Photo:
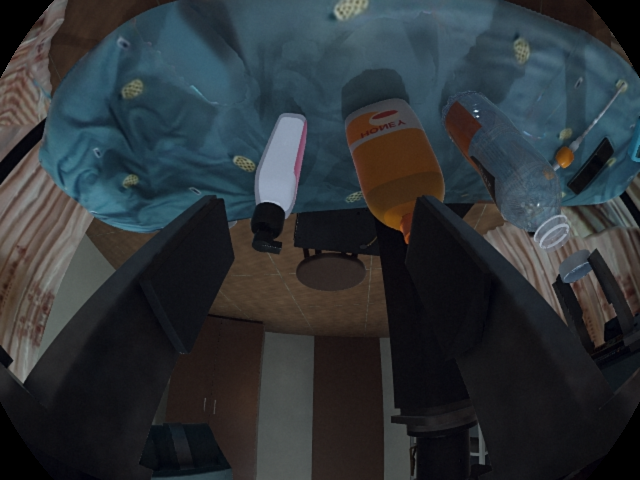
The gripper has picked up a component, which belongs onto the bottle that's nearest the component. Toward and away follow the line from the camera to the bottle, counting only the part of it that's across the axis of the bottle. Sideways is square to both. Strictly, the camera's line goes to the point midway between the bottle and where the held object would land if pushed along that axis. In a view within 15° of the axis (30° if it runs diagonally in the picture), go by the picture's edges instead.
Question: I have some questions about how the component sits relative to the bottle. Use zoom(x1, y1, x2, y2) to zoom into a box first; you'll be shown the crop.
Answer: zoom(510, 210, 610, 310)
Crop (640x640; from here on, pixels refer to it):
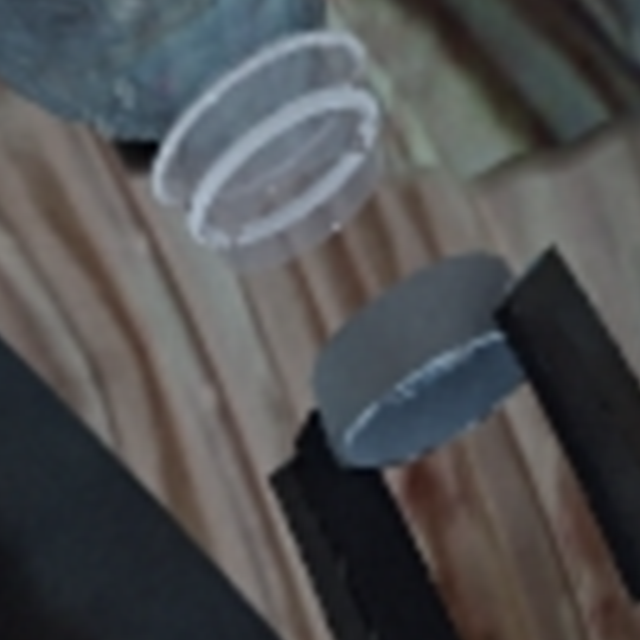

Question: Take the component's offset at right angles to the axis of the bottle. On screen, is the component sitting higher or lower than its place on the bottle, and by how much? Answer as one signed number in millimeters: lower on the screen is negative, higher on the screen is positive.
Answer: +6.6 mm

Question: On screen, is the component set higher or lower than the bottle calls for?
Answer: higher

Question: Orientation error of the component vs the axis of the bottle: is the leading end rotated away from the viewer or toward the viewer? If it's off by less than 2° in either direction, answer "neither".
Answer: Away

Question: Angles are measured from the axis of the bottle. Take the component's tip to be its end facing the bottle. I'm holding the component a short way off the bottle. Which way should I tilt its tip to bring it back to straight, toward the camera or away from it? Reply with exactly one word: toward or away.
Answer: toward

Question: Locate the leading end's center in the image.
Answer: (409, 325)

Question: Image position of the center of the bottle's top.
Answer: (306, 210)

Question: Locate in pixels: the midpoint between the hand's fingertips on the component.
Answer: (418, 369)

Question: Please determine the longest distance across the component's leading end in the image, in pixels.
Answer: 234

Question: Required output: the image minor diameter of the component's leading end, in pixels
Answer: 86

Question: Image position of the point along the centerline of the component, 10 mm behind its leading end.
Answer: (436, 391)

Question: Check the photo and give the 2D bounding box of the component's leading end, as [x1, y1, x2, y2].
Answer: [307, 247, 507, 395]

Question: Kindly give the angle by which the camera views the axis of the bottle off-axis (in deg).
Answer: 70

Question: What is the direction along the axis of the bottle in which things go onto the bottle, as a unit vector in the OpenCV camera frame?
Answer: [0.01, -0.80, 0.60]

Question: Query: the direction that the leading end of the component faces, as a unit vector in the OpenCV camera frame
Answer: [0.10, -0.79, 0.60]

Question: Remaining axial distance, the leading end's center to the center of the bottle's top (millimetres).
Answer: 23.4 mm

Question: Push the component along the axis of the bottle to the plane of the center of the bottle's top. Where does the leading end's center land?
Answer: (338, 180)

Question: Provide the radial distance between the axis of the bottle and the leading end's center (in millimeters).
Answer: 7.0
